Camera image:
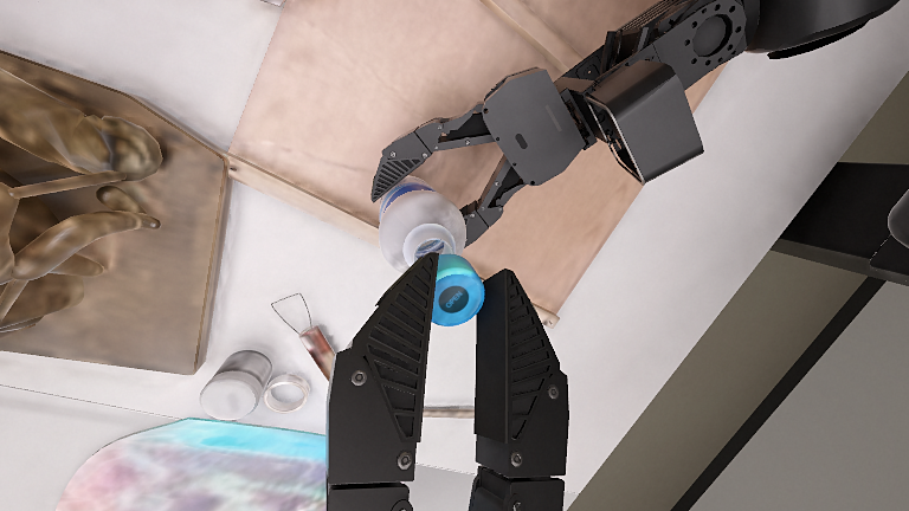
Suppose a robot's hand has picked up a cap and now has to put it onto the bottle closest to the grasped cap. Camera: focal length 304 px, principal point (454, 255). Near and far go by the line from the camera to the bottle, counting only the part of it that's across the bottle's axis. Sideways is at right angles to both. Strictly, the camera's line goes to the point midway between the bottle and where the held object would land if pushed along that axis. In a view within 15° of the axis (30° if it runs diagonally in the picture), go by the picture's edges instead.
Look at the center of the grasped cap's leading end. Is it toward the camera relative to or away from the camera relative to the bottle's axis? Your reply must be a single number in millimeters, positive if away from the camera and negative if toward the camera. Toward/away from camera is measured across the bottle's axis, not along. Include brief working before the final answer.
Leading end at (445, 282), bottle at (433, 257)
Gap along the axis ≈ 30.2 mm
Pushed straight on, it lands at (435, 261)
Its miss has a component of 4.1 px away from the camera
Scale that way ≈ 1.59 px/mm
Offset = 4.1 / 1.59 = 2.6 mm
Answer: 2.6
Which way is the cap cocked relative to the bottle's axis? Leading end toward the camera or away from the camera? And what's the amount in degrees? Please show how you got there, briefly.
If it were straight, the cap would be seen about 27° from end-on
It's seen about 30° from end-on
Its tail end leans 30 - 27 = 3° away from the camera, so its leading end points toward the camera
Answer: 3° toward
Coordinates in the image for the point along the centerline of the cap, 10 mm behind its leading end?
(450, 292)
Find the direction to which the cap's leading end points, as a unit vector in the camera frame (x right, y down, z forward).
[-0.25, -0.38, 0.89]
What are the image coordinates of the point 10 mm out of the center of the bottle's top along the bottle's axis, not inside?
(436, 263)
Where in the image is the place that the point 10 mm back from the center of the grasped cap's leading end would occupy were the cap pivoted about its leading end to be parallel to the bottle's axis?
(449, 290)
